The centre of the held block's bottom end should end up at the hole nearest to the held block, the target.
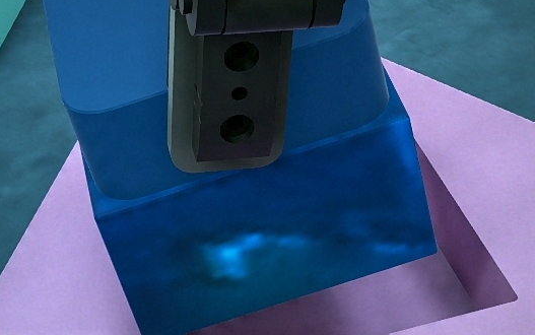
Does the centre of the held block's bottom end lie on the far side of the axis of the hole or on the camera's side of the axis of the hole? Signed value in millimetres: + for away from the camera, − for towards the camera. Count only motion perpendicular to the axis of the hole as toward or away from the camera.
5.2
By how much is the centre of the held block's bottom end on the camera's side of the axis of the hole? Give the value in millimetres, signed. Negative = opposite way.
-5.2
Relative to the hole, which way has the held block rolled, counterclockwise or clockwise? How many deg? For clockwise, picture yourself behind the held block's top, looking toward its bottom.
4° clockwise
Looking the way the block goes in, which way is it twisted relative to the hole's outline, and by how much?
Clockwise, 4°
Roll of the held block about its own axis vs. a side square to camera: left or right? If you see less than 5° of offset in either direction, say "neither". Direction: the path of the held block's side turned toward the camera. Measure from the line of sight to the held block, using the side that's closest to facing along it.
neither
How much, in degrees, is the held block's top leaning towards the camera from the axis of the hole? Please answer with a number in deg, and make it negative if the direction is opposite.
3
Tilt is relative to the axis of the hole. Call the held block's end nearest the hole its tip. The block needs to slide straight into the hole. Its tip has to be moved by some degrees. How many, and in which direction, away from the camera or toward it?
3 degrees, toward the camera.
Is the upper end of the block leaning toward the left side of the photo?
Yes
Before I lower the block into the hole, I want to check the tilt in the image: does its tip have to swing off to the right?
No
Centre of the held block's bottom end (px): (259, 204)
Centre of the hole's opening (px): (311, 239)
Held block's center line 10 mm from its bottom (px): (249, 172)
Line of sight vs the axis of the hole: 50°
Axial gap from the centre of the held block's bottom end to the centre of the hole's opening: 7.4 mm
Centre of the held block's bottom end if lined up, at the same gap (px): (309, 214)
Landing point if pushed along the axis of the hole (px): (262, 229)
